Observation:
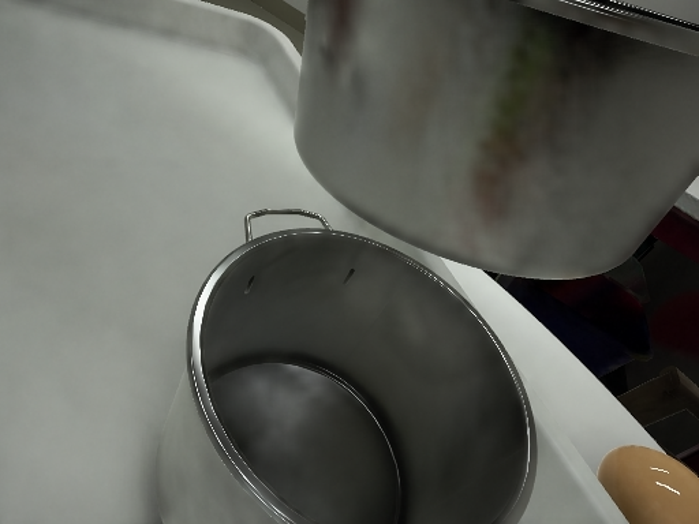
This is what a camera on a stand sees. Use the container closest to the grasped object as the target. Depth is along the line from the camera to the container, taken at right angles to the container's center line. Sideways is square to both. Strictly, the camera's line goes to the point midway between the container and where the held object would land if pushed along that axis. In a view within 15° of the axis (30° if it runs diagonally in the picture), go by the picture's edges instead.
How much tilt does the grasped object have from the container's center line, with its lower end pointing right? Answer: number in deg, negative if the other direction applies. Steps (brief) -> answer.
Lower end at (457, 178)
30 mm back along its center line: (507, 57)
If it were straight, that would be at (534, 70)
The difference has a component of 29.9 px left
At about 4.59 px/mm, that's 29.9 / 4.59 = 6.5 mm
Its back end leans asin(6.5 / 30) = 13° that way, so its lower end points right
So: 13

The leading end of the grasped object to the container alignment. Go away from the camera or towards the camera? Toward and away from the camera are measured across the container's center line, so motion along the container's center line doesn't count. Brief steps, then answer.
Lower end at (457, 178), container at (380, 356)
Gap along the axis ≈ 40.3 mm
Pushed straight in, it lands at (384, 281)
Its miss has a component of 62.1 px away from the camera
Scale that way ≈ 2.3 px/mm
Offset = 62.1 / 2.3 = 27.0 mm
So: towards
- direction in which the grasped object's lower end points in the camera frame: [-0.23, 0.78, 0.57]
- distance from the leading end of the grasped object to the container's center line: 29.4 mm
